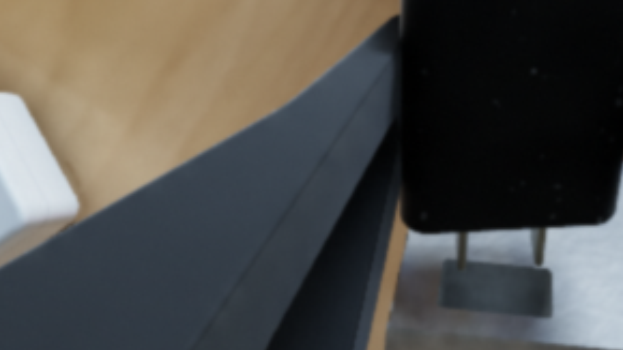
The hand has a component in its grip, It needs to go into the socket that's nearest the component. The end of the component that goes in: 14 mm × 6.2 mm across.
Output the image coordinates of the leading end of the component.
[498, 254]
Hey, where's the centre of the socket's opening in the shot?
[496, 287]
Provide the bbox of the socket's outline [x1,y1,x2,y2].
[436, 258, 553, 318]
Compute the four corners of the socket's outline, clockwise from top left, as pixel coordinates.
[443, 258], [551, 269], [553, 318], [436, 307]
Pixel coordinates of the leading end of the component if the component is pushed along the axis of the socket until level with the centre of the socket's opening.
[497, 265]
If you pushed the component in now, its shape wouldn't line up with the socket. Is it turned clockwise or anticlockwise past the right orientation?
It's turned anticlockwise past it.
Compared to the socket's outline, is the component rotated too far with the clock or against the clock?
against
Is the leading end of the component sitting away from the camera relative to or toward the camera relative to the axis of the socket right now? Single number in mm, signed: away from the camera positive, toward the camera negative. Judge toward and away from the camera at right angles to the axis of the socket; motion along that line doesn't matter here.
+4.8
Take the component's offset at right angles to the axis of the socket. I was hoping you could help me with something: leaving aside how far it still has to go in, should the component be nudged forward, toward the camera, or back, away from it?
forward
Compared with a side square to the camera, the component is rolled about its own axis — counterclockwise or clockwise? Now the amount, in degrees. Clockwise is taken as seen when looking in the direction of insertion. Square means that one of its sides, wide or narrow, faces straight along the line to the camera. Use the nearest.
counterclockwise, 10°
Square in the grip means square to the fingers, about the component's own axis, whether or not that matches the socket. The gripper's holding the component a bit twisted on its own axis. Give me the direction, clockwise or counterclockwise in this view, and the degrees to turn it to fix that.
Clockwise, 10°
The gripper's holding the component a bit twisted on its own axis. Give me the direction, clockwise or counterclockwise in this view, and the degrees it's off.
Counterclockwise, 10°
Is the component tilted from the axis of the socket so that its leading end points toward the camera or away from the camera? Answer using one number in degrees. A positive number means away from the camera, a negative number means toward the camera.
+7
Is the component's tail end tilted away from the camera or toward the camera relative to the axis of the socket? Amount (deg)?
toward, 7°
